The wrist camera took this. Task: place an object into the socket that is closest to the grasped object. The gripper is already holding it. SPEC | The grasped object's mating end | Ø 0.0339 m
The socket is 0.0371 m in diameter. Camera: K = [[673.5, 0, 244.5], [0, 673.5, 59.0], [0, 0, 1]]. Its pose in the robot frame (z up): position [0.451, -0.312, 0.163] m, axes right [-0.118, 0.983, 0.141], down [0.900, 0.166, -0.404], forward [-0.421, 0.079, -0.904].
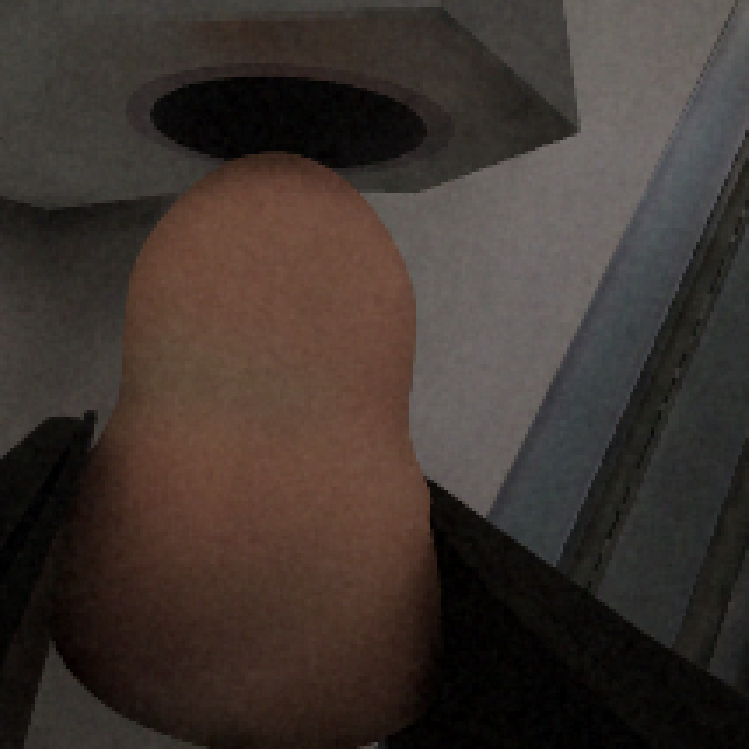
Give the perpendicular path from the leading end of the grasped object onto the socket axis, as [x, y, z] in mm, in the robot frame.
[0.0, 0.8, -1.7]
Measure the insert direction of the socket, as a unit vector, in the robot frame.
[-1.00, -0.04, 0.00]
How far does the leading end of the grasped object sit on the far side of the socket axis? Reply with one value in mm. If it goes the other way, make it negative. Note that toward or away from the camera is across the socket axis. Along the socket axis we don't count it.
-1.8
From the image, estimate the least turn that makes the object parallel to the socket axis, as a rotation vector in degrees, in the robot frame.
[0, 0, 0]
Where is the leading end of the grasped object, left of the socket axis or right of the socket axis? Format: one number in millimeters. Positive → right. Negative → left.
-0.4
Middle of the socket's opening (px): (286, 130)
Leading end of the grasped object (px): (281, 153)
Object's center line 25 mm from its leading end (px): (266, 359)
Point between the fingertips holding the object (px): (259, 430)
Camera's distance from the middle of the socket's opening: 9.3 cm
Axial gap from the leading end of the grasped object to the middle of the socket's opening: 3.8 mm
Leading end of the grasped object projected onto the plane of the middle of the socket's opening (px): (283, 126)
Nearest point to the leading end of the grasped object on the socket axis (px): (284, 157)
